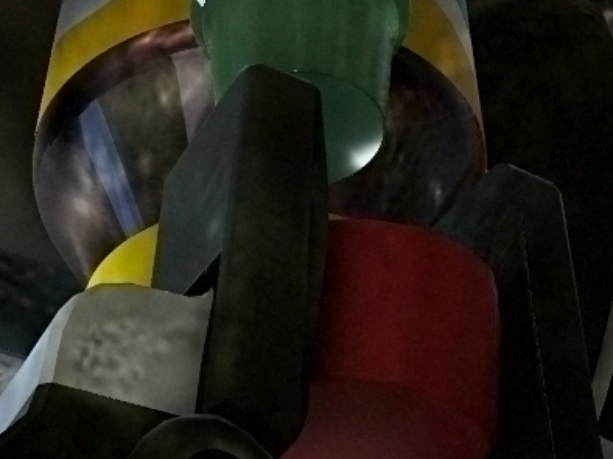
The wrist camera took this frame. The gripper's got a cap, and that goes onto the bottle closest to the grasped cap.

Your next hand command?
Swing the cap's back end 8° right and 8° closer to the camera, pivoting on its leading end. Move the cap 6.3 mm left and 2.2 mm farther from the camera. Then slide it straight on.

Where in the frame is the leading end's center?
(371, 284)

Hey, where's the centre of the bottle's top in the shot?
(301, 132)

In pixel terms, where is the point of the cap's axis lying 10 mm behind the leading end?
(361, 386)

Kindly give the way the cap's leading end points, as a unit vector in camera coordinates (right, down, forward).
[0.11, -0.78, 0.61]

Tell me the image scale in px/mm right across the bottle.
9.5

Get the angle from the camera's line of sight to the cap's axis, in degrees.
62°

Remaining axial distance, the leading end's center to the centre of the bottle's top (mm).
21.6 mm

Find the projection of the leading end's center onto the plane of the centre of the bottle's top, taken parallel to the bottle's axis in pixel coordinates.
(361, 115)

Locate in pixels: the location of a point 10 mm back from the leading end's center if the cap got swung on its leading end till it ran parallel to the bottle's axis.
(376, 378)

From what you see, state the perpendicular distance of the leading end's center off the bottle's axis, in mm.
6.7 mm

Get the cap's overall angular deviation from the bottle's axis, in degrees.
11°
